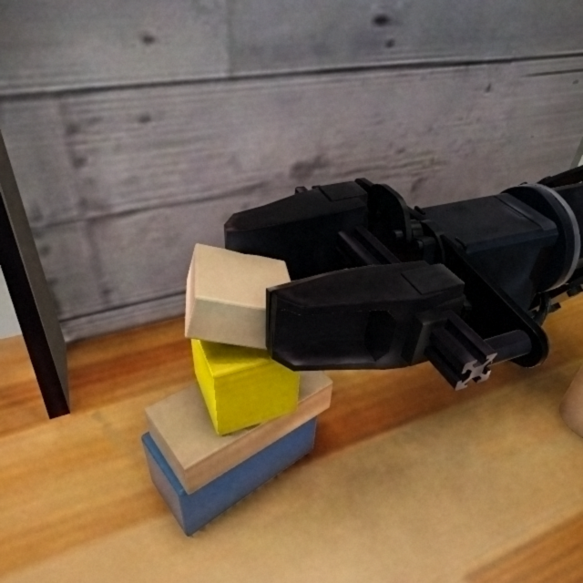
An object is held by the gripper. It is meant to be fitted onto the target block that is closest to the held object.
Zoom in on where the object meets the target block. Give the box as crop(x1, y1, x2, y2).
crop(90, 200, 290, 400)
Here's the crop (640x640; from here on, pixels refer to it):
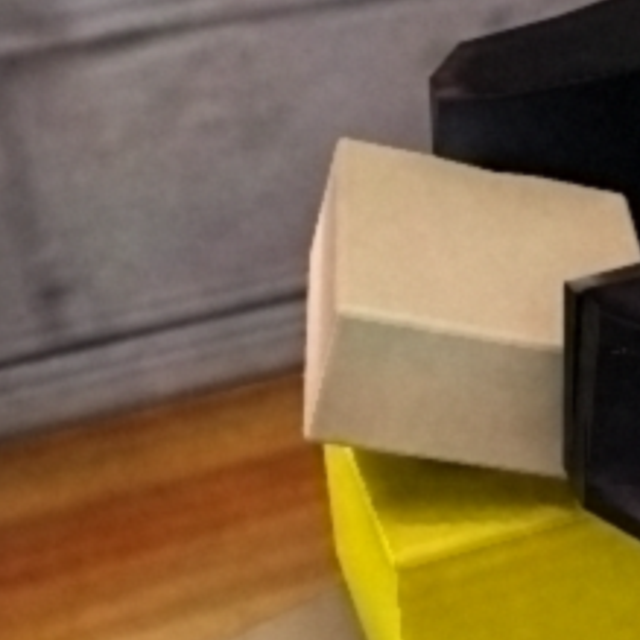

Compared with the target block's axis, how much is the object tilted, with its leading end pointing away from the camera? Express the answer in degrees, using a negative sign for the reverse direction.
-5

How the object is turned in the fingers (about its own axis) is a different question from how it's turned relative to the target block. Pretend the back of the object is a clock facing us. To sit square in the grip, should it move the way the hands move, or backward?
It should move backward, 14°.

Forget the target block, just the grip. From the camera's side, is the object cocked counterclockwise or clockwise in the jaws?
clockwise

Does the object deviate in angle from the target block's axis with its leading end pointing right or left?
Left

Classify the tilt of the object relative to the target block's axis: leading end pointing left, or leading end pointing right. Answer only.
Left

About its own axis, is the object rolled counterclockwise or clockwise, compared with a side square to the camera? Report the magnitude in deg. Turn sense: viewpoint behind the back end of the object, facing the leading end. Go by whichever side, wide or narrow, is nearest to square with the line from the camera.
13° counterclockwise

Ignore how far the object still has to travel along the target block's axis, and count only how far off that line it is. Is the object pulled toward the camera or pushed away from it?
pushed

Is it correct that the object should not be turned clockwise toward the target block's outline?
Yes
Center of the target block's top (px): (489, 416)
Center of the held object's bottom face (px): (459, 368)
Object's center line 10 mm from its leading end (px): (486, 280)
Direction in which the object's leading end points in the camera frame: [-0.30, 0.82, 0.49]
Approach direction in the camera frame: [-0.04, 0.79, 0.62]
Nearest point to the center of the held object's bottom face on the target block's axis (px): (487, 373)
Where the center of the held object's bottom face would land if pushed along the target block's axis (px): (461, 411)
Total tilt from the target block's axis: 17°
